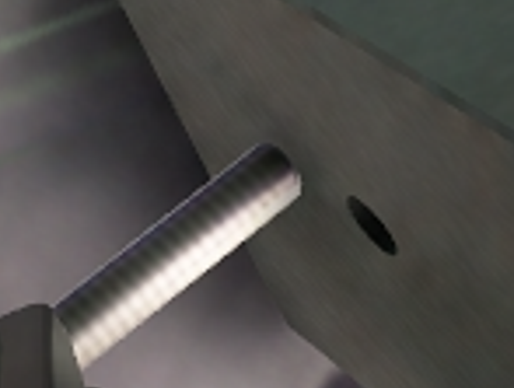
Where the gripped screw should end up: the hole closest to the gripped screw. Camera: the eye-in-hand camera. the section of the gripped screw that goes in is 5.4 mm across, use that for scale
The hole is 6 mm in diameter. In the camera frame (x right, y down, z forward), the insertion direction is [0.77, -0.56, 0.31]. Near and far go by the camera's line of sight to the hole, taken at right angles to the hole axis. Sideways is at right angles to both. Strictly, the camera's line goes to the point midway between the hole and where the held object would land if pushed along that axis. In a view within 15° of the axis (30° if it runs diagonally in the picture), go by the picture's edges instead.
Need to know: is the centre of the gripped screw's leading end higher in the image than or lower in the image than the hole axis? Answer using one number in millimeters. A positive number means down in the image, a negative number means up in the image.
-8.3
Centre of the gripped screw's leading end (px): (285, 164)
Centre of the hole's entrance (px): (371, 225)
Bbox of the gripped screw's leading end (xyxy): [263, 137, 307, 190]
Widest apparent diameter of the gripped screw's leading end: 66 px
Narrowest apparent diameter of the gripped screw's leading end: 16 px
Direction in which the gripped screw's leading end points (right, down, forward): [0.77, -0.56, 0.30]
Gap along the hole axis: 1.4 mm
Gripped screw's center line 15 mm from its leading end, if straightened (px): (146, 277)
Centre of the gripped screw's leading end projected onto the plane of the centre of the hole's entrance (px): (298, 153)
